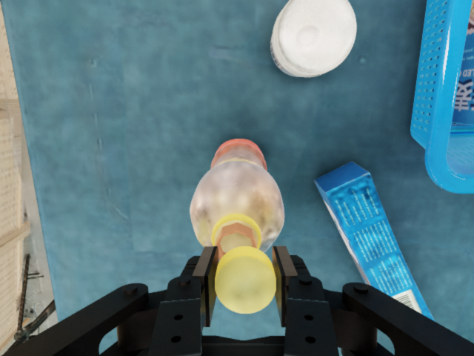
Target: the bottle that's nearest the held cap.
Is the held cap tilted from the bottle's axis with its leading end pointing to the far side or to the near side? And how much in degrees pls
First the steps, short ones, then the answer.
Leading end at (245, 272)
10 mm back along its center line: (245, 282)
If it were straight, that would be at (245, 284)
The difference has a component of 2.6 px to the near side
At about 1.79 px/mm, that's 2.6 / 1.79 = 1.5 mm
Its rear end leans asin(1.5 / 10) = 9° that way, so its leading end points to the far side
Final answer: 9° to the far side

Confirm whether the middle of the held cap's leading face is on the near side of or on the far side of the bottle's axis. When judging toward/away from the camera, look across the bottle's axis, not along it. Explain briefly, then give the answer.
Leading end at (245, 272), bottle at (235, 249)
Gap along the axis ≈ 15.5 mm
Pushed straight on, it lands at (244, 256)
Its miss has a component of 6.8 px to the far side
Scale that way ≈ 1.58 px/mm
Offset = 6.8 / 1.58 = 4.3 mm
Final answer: Far side

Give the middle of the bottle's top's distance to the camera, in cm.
16.9 cm

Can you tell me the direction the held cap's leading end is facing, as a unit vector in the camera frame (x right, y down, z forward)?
[0.01, -0.13, 0.99]
